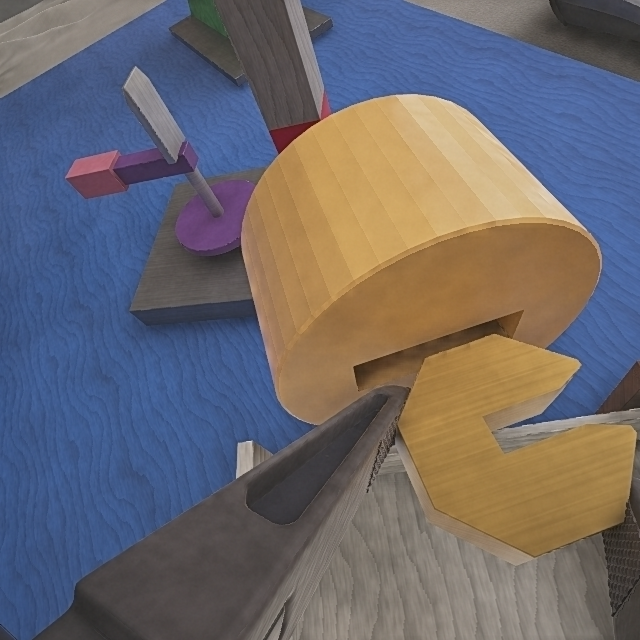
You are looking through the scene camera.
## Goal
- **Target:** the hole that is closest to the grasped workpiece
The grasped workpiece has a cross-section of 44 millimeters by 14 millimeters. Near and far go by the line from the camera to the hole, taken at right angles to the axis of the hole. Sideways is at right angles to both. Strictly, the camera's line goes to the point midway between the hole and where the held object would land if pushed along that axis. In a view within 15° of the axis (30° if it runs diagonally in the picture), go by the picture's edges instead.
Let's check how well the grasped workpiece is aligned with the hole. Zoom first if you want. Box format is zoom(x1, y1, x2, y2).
zoom(280, 220, 640, 580)
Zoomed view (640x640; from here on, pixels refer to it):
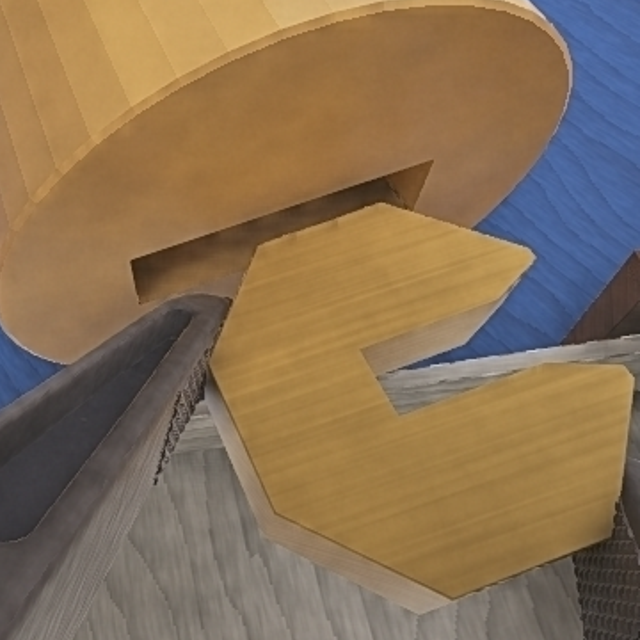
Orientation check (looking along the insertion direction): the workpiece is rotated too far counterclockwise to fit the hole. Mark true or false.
False
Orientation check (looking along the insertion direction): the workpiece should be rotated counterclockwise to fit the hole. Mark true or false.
True
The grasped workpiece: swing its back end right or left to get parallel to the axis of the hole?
Left
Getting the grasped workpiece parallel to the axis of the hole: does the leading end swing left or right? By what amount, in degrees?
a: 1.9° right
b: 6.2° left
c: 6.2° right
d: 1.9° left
a
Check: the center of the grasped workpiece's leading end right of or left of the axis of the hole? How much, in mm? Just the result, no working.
Right, 3.3 mm
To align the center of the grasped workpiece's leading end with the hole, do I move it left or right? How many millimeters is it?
Left, 3.3 mm
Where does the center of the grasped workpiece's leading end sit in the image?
[312, 248]
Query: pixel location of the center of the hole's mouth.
[279, 235]
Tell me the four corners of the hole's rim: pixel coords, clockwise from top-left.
[129, 260], [434, 158], [411, 214], [138, 305]
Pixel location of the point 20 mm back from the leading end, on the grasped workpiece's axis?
[389, 375]
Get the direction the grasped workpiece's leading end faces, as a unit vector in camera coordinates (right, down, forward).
[-0.30, -0.75, 0.59]
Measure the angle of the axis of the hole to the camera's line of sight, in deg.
65.1°
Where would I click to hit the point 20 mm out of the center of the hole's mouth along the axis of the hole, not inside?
[344, 359]
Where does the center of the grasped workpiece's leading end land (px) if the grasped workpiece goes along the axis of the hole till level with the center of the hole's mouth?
[299, 223]
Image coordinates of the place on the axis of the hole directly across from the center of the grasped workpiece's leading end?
[292, 260]
